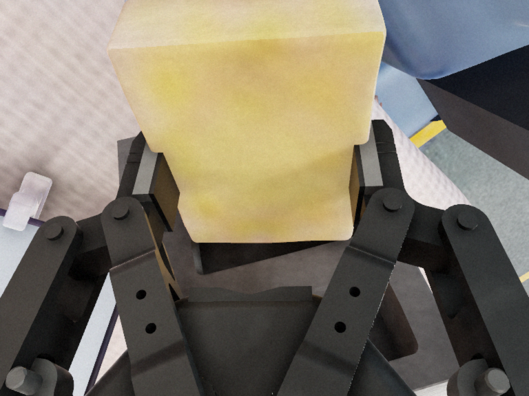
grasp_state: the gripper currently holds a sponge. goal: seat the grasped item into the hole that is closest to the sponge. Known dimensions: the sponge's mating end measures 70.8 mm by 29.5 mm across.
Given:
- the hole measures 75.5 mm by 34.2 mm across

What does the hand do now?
Roll the sponge 15.7° anticlockwise, as seen from its tail end. Shift the sponge 0.003 m toward the viewer. Then push it straight in.
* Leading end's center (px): (271, 216)
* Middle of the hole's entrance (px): (272, 223)
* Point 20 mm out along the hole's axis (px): (270, 196)
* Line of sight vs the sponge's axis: 33.5°
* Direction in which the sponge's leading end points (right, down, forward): [0.09, 0.58, 0.81]
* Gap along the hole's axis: 0.001 m
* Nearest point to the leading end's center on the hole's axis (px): (272, 222)
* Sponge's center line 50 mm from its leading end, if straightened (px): (263, 138)
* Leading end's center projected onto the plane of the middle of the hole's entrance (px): (271, 217)
